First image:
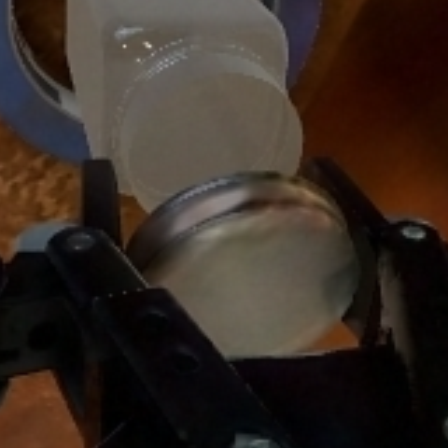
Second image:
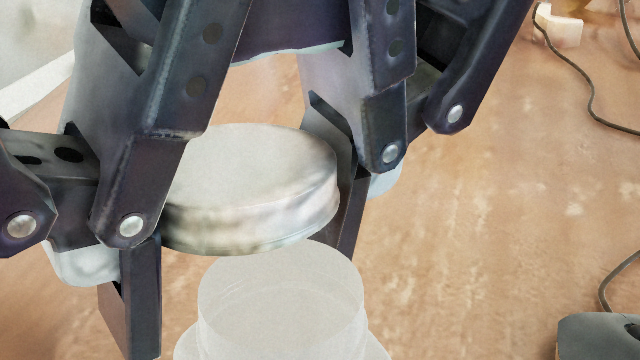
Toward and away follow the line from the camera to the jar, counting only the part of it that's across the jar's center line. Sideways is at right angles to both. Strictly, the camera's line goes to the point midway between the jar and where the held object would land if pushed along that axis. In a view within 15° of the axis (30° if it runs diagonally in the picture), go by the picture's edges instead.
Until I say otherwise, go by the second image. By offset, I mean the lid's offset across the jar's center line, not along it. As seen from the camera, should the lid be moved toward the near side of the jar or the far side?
near
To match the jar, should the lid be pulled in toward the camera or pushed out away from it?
Pulled in
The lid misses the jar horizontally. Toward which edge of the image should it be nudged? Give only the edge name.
right
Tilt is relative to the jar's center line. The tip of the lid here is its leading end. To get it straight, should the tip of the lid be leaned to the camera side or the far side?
Lean it 7° to the far side.
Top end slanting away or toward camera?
away
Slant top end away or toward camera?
toward
